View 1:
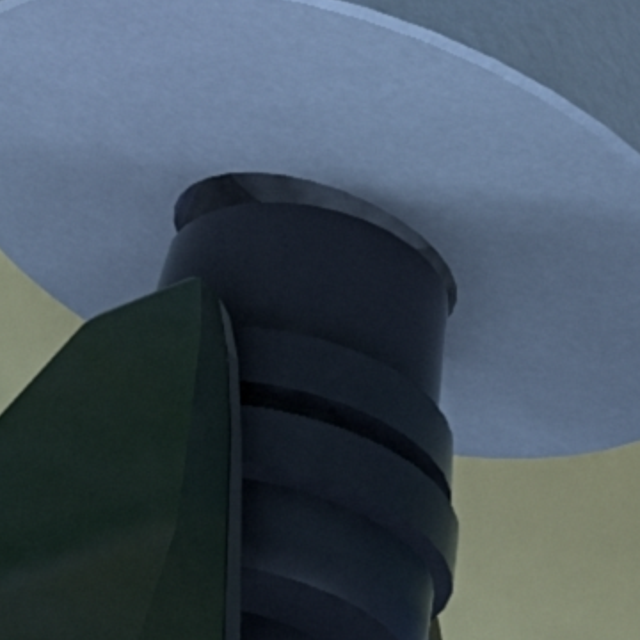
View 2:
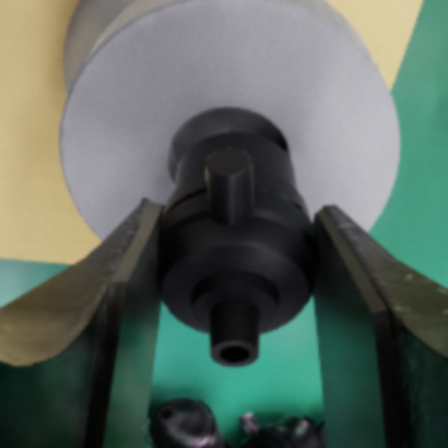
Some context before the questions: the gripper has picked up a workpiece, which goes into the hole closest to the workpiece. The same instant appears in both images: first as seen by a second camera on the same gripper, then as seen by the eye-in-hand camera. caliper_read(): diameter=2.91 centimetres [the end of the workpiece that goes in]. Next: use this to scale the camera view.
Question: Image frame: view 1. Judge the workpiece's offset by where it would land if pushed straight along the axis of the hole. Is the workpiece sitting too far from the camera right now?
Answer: No
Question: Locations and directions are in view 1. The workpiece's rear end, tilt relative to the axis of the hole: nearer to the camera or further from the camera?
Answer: Nearer
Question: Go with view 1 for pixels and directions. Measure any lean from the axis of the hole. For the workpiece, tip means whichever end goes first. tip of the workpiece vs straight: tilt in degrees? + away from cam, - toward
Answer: +7°
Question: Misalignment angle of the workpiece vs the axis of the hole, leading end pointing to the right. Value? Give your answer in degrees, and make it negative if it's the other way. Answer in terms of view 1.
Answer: -7
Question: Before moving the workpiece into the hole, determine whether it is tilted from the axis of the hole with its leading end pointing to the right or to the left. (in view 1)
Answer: Left
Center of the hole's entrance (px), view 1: [312, 260]
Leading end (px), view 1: [305, 290]
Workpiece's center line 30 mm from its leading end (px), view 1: [248, 574]
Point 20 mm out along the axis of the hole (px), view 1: [249, 435]
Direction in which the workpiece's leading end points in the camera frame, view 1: [0.17, -0.76, 0.63]
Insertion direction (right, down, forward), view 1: [0.31, -0.79, 0.54]
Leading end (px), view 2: [235, 179]
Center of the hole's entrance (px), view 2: [228, 162]
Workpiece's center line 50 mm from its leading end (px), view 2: [234, 352]
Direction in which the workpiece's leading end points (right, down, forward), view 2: [0.06, -0.50, 0.86]
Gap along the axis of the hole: 5 mm
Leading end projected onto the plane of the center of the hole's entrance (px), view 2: [236, 169]
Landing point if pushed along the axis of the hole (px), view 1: [319, 249]
